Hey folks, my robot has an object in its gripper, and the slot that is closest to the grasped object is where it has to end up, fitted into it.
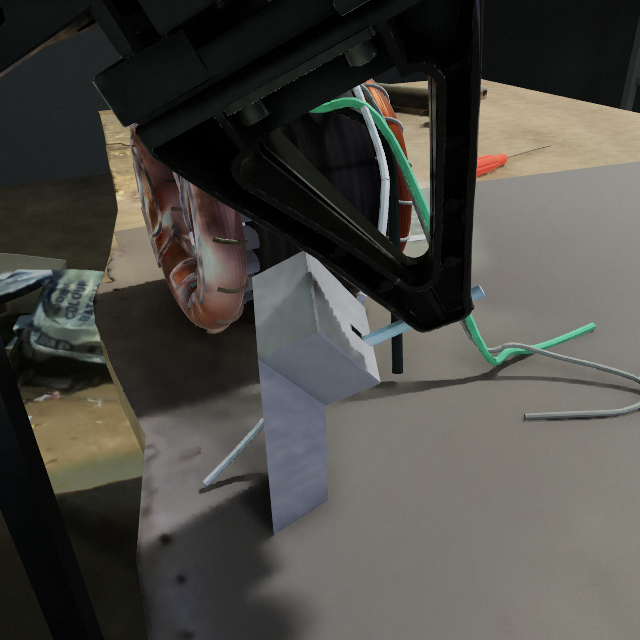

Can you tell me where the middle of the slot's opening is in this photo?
[356, 332]
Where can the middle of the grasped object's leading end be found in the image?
[366, 341]
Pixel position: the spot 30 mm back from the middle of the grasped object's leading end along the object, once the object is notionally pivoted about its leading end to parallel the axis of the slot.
[477, 293]
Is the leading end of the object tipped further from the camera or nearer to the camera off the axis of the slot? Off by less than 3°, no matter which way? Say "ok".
ok
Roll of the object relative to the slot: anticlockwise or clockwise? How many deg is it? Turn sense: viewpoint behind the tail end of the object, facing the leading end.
Anticlockwise, 7°
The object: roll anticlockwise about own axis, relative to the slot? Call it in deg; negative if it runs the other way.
7
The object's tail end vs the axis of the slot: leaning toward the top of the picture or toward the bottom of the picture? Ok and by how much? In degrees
0°
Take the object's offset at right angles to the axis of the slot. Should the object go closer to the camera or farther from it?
Farther
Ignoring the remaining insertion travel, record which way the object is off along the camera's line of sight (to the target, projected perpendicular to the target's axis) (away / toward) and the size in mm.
Toward, 4 mm
